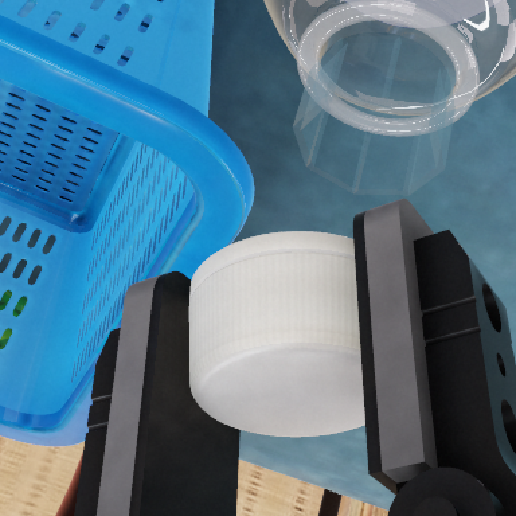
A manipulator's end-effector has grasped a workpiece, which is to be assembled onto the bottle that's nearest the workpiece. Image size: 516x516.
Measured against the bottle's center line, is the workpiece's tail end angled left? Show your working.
Leading end at (297, 289)
10 mm back along its center line: (298, 351)
If it were straight, that would be at (281, 348)
The difference has a component of 16.7 px right
At about 7.22 px/mm, that's 16.7 / 7.22 = 2.3 mm
Its tail end leans asin(2.3 / 10) = 13° that way, so its leading end points left
=> No
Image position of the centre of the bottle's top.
(368, 148)
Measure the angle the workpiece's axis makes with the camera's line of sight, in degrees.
59
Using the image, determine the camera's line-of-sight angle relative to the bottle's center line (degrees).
50
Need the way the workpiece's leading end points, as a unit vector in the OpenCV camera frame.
[-0.02, -0.79, 0.62]
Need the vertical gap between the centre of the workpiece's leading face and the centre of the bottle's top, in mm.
28.4
